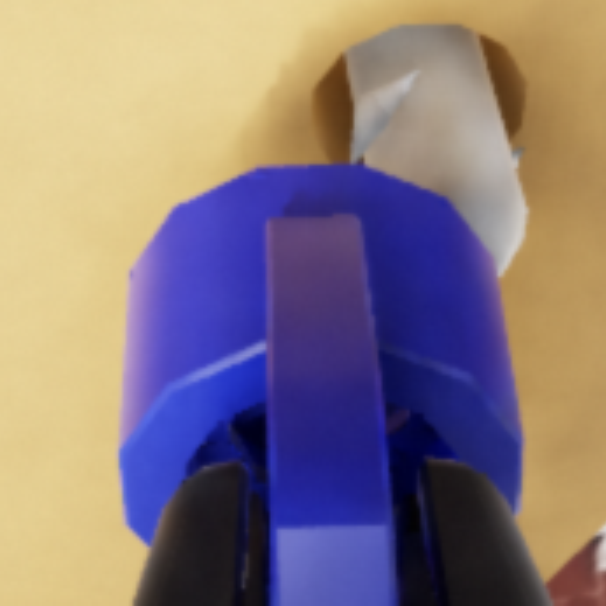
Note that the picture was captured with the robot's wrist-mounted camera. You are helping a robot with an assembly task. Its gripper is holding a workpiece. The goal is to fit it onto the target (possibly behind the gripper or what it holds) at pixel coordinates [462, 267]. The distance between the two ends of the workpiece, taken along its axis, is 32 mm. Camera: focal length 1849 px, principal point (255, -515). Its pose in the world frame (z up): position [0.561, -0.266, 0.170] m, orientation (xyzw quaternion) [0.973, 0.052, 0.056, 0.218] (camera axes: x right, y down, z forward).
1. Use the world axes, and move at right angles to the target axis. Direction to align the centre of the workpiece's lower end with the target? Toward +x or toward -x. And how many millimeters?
+x, 9 mm

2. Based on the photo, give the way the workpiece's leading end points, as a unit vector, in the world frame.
[0.07, 0.00, -1.00]

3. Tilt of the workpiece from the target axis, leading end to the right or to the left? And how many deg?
Right, 4.1°

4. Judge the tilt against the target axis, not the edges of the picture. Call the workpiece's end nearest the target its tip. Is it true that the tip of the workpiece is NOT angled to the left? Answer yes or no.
yes

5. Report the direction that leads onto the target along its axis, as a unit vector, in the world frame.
[0.00, 0.00, -1.00]

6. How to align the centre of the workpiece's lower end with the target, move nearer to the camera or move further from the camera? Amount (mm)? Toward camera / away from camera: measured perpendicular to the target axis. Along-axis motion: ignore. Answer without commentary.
Further, 3 mm

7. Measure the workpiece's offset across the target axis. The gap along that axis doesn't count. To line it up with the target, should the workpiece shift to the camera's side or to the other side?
the other side

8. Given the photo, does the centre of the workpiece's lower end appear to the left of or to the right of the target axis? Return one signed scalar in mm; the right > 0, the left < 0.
-9

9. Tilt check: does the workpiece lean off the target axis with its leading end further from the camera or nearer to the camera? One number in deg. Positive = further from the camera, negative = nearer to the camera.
1.0

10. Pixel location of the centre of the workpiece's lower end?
(312, 293)

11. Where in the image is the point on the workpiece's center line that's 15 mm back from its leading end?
(324, 535)

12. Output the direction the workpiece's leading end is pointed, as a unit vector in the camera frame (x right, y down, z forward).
[-0.01, -0.43, 0.90]

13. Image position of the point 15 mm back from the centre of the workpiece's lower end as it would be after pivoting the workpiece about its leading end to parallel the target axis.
(346, 535)

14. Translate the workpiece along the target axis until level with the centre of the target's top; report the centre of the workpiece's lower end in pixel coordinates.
(308, 263)
